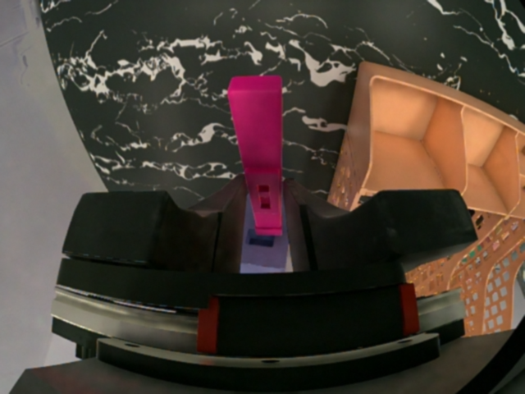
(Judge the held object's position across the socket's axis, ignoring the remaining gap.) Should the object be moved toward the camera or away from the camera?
toward the camera

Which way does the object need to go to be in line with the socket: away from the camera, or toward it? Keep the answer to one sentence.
It needs to go toward the camera.

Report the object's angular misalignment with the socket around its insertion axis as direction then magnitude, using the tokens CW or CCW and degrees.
CCW 6

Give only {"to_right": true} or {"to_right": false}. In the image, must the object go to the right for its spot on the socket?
{"to_right": false}

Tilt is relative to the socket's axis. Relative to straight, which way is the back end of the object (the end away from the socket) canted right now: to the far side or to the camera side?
Camera side

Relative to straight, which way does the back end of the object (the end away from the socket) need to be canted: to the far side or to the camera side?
Far side
